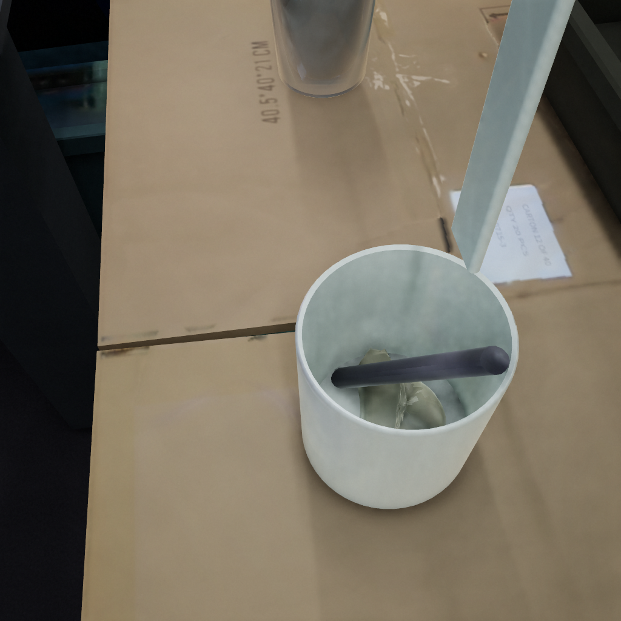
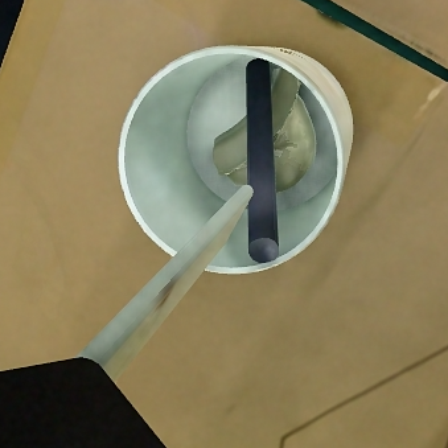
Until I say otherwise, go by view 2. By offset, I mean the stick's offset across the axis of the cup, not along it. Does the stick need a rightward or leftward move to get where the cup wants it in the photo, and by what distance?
Leftward, 12.9 mm
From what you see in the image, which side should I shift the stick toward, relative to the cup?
The left
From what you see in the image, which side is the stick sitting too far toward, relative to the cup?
The right
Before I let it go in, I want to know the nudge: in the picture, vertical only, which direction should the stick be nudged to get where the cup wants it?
Up
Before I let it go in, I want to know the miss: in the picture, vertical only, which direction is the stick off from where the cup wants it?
Down
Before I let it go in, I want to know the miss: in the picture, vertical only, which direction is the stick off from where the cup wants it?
Down
